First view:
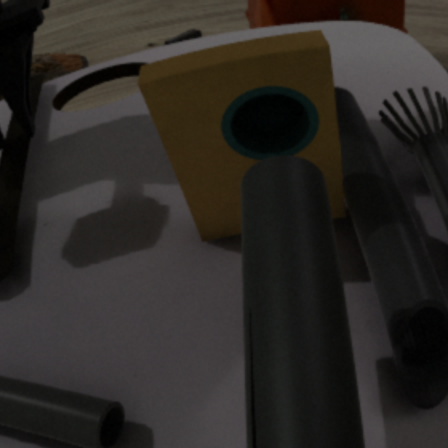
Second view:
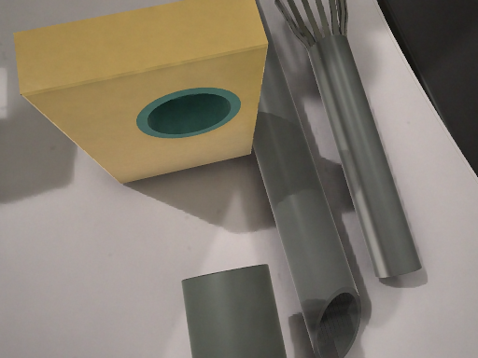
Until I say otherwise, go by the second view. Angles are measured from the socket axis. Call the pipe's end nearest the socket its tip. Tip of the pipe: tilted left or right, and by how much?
Right by 3°
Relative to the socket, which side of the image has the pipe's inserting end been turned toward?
Right
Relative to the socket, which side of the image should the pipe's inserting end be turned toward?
Left
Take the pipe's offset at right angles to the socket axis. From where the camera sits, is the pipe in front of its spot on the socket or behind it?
in front
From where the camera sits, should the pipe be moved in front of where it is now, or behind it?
behind
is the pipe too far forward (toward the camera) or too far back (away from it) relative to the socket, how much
too far forward, 7.6 mm
